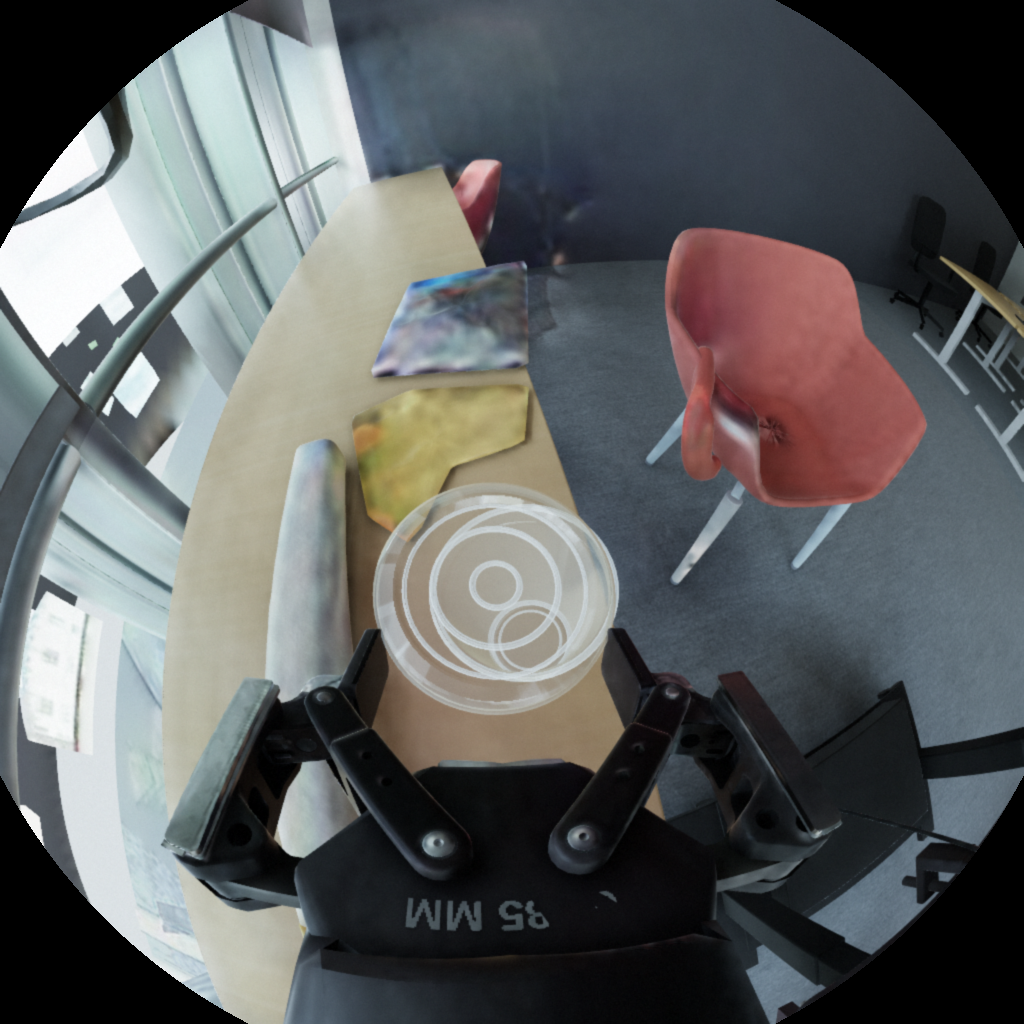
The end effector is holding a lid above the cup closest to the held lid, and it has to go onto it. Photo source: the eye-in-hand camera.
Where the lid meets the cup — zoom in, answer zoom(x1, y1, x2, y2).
zoom(270, 390, 650, 770)
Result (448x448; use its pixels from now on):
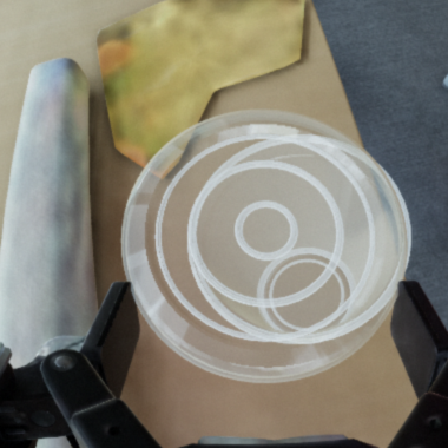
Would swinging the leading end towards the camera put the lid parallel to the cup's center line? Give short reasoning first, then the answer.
If it were straight, the lid would be seen about 21° from end-on
It's seen about 19° from end-on
Its top leans 21 - 19 = 2° towards the camera, so its leading end points away from the camera
So: yes
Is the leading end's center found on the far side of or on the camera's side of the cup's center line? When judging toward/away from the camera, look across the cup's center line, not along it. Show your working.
Leading end at (265, 237), cup at (297, 229)
Gap along the axis ≈ 30.6 mm
Pushed straight on, it lands at (274, 263)
Its miss has a component of 27.5 px towards the camera
Scale that way ≈ 2.33 px/mm
Offset = 27.5 / 2.33 = 11.8 mm
So: camera's side
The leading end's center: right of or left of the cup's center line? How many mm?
12.2 mm left
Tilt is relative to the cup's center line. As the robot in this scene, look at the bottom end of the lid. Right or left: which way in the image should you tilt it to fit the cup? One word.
right
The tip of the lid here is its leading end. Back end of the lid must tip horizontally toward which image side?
Left
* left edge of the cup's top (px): (187, 254)
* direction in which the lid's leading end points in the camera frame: [-0.09, 0.50, 0.86]
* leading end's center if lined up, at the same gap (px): (292, 198)
